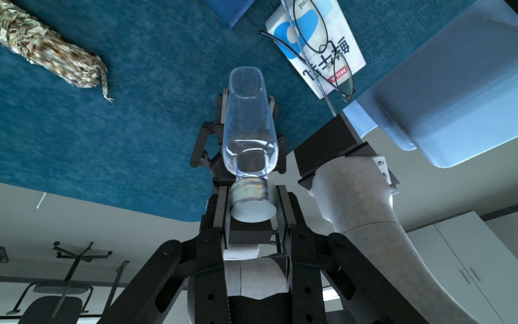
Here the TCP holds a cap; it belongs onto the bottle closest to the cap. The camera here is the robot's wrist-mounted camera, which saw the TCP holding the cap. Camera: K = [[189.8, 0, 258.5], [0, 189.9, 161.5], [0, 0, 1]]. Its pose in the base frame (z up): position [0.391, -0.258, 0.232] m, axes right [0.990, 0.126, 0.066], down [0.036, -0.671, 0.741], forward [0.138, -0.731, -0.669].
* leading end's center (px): x=252, y=190
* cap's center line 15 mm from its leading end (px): x=253, y=208
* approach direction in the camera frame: [-0.07, -0.74, 0.67]
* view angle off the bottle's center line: 54 degrees
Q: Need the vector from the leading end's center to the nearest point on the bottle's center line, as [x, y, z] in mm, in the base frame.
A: [0.1, -2.9, 0.0]
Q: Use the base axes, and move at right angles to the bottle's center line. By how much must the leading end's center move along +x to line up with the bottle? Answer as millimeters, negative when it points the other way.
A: 0.1
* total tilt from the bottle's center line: 1 degree
